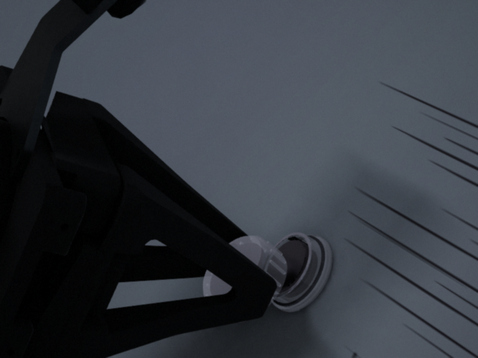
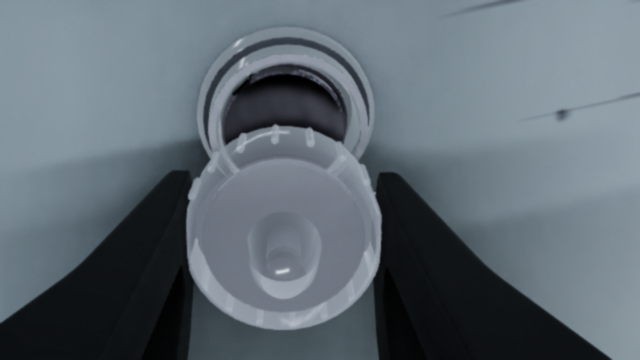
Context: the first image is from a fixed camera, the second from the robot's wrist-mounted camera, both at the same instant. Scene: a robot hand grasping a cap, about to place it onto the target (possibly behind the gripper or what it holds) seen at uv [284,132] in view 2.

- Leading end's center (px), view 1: (254, 286)
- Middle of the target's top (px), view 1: (284, 263)
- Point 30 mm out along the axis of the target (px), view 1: (223, 227)
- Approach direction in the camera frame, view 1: [0.73, 0.45, 0.52]
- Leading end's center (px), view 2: (284, 215)
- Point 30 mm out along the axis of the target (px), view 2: (298, 227)
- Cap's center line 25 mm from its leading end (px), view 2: (283, 283)
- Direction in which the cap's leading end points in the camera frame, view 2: [-0.05, -0.30, 0.95]
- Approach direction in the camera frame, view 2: [-0.10, -0.44, 0.89]
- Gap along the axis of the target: 3.7 mm
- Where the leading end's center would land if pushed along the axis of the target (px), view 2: (282, 204)
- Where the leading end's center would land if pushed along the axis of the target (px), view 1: (261, 291)
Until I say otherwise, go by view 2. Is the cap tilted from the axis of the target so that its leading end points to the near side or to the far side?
Far side
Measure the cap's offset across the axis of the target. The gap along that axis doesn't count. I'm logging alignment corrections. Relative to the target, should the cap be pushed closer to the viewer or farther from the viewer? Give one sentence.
It should be pushed closer to the viewer.
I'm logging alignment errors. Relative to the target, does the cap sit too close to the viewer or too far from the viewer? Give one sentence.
It sits too far from the viewer.
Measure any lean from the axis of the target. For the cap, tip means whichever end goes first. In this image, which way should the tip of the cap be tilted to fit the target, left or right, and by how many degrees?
Left, 2 degrees
